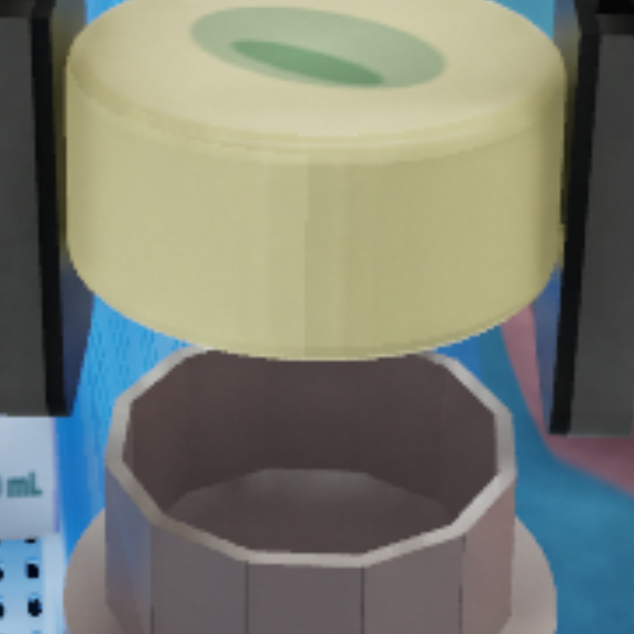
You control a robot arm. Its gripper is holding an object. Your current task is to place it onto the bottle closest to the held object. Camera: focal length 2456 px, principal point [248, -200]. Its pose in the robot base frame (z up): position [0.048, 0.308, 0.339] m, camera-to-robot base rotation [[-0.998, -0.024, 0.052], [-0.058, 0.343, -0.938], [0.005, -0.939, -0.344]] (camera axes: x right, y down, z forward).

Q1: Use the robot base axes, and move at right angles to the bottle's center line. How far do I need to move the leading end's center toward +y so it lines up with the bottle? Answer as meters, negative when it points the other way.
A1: 0.0042
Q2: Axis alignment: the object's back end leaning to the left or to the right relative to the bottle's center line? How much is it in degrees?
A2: 0 degrees
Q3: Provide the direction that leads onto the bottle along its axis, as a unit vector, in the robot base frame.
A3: [0.00, 0.00, -1.00]
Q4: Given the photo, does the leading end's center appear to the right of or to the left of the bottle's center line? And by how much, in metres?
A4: 0.0001 m left
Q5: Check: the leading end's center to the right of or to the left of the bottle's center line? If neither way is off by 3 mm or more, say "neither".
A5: neither
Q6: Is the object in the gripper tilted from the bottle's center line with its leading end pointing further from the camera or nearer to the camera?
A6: Nearer
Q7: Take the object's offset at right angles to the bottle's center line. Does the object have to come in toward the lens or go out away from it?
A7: in
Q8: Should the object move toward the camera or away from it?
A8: toward
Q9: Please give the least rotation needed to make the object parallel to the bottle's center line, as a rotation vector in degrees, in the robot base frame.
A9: [-5, 0, 0]
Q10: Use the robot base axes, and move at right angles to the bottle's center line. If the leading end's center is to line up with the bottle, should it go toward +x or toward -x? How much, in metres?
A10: 0.0002 m -x
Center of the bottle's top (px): [310, 436]
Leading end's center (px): [312, 251]
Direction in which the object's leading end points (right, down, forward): [-0.01, 0.97, 0.26]
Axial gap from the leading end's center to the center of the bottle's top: 0.0151 m
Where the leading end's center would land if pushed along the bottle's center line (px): [309, 407]
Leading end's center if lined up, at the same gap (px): [312, 277]
